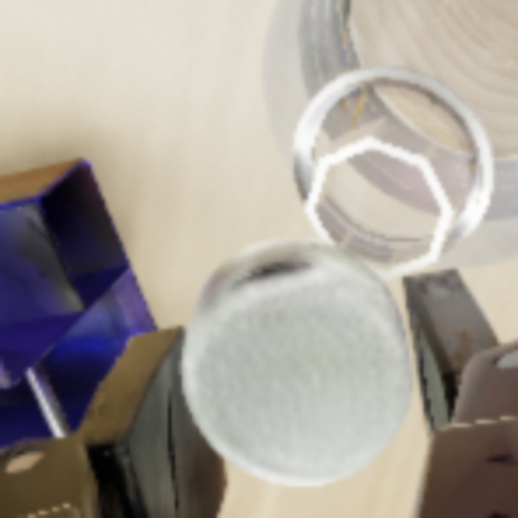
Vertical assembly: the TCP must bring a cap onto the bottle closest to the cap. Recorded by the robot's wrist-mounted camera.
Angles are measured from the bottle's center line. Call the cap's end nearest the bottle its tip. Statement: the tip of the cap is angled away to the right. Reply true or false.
false
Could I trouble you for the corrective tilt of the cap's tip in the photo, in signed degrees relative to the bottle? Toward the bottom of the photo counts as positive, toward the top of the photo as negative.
-12°
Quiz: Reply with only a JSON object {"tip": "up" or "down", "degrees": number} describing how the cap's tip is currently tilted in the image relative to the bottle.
{"tip": "down", "degrees": 12}
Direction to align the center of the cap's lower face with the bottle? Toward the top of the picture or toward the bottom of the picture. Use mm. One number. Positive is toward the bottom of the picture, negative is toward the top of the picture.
-1.8
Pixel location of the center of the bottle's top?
[377, 210]
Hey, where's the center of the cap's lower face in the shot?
[297, 346]
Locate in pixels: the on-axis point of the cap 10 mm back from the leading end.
[294, 372]
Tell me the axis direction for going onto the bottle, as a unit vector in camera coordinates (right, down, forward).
[0.26, -0.51, 0.82]
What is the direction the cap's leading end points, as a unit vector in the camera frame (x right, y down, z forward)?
[-0.02, -0.33, 0.94]
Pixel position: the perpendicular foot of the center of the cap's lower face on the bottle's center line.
[297, 332]
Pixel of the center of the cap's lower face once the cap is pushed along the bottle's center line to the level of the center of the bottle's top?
[377, 222]
